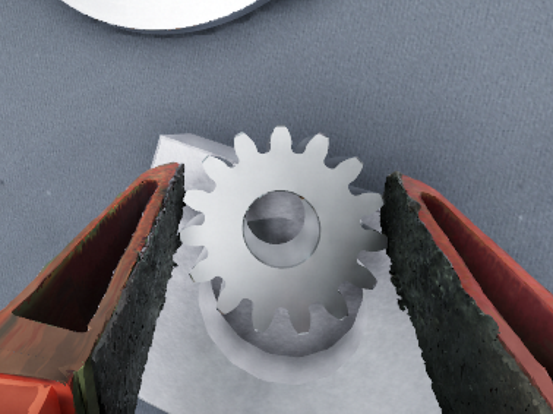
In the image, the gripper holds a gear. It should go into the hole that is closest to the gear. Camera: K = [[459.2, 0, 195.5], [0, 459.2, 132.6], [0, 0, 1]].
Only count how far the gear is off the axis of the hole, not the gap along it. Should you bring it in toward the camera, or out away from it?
Out away from it

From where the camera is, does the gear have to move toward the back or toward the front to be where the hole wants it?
back

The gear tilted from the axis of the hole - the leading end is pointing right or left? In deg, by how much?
left, 6.6°

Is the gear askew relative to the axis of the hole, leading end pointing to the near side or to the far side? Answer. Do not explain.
far side

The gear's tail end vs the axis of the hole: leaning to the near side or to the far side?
near side

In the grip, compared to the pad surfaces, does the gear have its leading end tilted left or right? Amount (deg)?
left, 0.2°

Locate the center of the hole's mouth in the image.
(279, 300)

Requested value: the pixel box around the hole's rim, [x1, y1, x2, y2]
[198, 218, 367, 384]

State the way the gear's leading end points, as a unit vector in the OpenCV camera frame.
[0.12, 0.06, 0.99]

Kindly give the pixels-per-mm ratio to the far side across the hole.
3.6

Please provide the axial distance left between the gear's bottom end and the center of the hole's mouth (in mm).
5.8 mm

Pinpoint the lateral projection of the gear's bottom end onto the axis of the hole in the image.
(276, 309)

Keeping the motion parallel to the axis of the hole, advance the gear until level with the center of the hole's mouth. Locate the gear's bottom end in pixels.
(277, 210)

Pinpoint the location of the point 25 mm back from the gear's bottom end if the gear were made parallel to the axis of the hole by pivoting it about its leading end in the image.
(262, 237)

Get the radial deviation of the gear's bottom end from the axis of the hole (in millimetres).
24.5 mm
